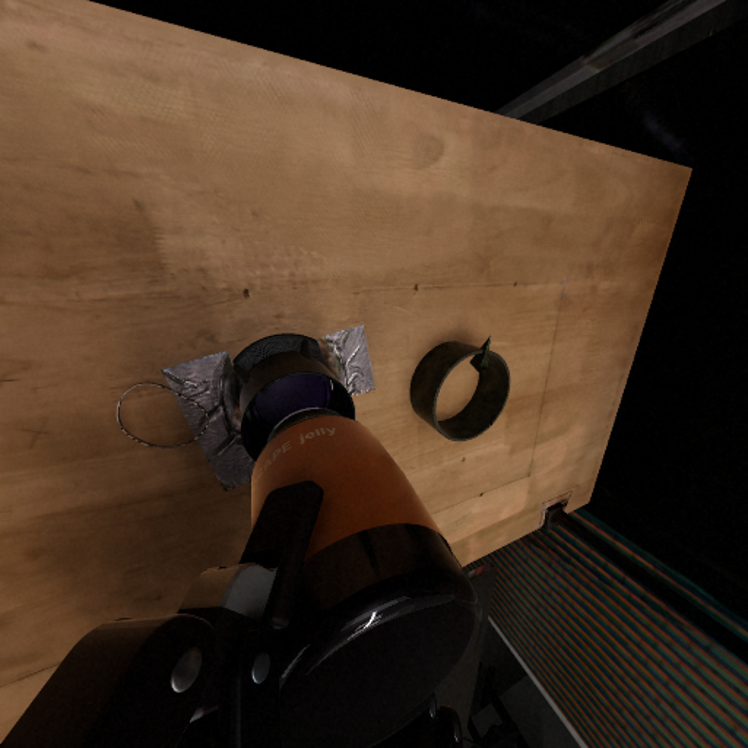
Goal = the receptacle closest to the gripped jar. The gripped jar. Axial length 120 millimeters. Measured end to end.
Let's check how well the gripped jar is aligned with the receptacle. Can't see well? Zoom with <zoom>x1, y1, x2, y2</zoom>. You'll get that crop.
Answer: <zoom>130, 318, 560, 748</zoom>
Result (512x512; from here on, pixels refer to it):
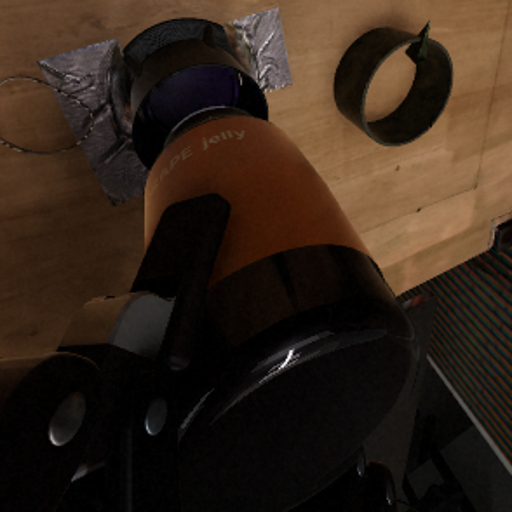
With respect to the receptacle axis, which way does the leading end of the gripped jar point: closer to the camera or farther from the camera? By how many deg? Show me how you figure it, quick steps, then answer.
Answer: If it were straight, the gripped jar would be seen about 34° from end-on
It's seen about 35° from end-on
Its back end leans 35 - 34 = 1° farther from the camera, so its leading end points closer to the camera
So: 1° closer
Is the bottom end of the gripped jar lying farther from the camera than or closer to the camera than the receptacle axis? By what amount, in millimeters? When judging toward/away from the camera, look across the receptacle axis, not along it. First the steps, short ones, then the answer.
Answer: Leading end at [216, 152], receptacle at [206, 127]
Gap along the axis ≈ 23.7 mm
Pushed straight in, it lands at [208, 132]
Its miss has a component of 4.9 px farther from the camera
Scale that way ≈ 1.45 px/mm
Offset = 4.9 / 1.45 = 3.4 mm
So: 3.4 mm farther
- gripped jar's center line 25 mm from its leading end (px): [225, 182]
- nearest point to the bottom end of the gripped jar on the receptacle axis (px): [214, 147]
